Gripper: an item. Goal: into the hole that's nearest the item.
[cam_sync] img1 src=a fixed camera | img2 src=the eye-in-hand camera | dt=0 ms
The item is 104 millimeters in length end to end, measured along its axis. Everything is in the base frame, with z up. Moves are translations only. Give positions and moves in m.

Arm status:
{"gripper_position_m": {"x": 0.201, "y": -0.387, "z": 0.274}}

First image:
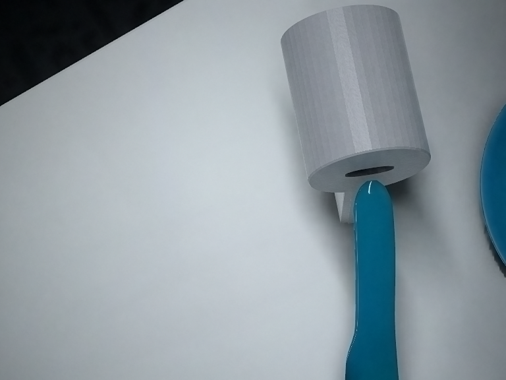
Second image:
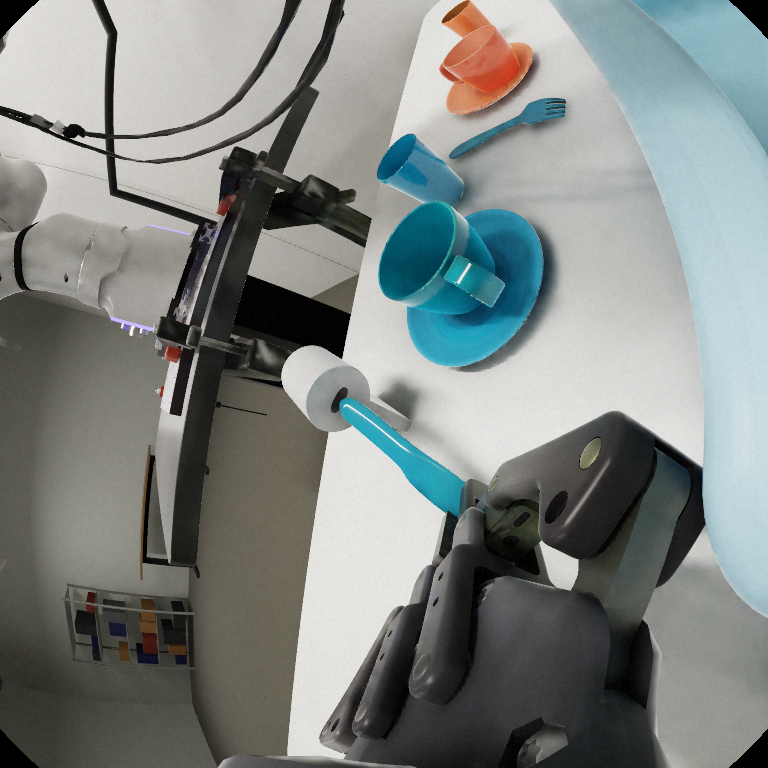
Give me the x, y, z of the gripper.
{"x": 0.201, "y": -0.387, "z": 0.274}
